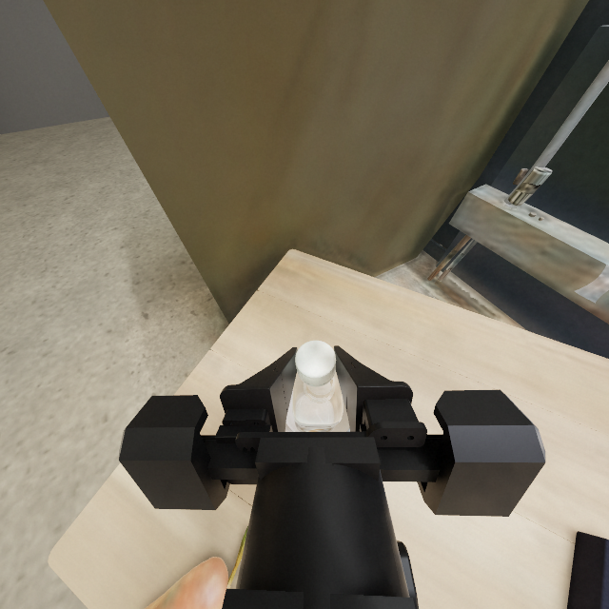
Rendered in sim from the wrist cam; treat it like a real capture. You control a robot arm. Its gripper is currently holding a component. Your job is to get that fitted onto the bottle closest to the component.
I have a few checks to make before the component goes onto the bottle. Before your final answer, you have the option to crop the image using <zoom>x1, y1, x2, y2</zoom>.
<zoom>270, 310, 370, 410</zoom>
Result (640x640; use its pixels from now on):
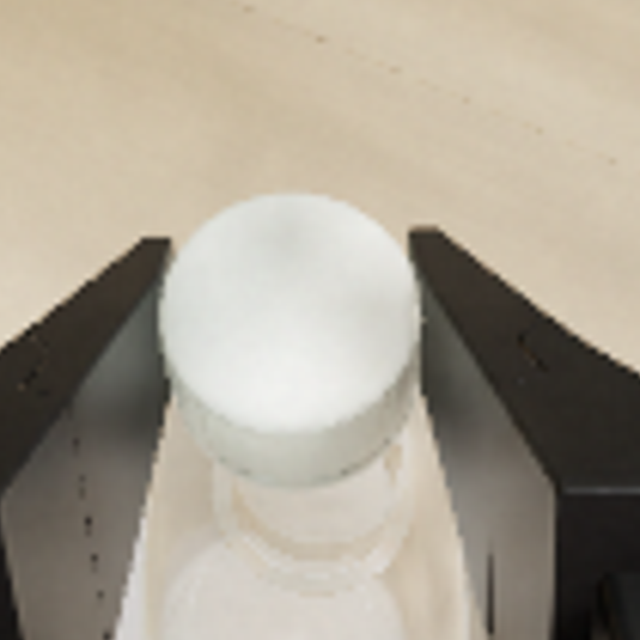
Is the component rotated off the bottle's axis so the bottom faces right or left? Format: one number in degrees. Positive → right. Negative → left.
+6
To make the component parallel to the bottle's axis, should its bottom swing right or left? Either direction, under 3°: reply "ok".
left
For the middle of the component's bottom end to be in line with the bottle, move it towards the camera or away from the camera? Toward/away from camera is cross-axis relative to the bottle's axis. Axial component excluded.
towards
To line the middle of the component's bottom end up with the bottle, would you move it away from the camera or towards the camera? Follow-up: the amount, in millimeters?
6 mm towards
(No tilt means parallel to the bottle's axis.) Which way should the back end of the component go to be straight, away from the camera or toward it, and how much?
Toward the camera, 5 degrees.
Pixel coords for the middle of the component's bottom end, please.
(295, 369)
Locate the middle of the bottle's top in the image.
(319, 448)
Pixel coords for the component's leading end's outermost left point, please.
(175, 352)
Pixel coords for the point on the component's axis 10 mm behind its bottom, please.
(291, 336)
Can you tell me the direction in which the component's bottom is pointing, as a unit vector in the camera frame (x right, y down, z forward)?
[0.08, 0.64, 0.76]
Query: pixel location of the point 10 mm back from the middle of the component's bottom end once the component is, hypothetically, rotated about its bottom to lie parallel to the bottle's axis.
(298, 343)
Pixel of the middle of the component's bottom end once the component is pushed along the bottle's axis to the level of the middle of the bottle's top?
(291, 399)
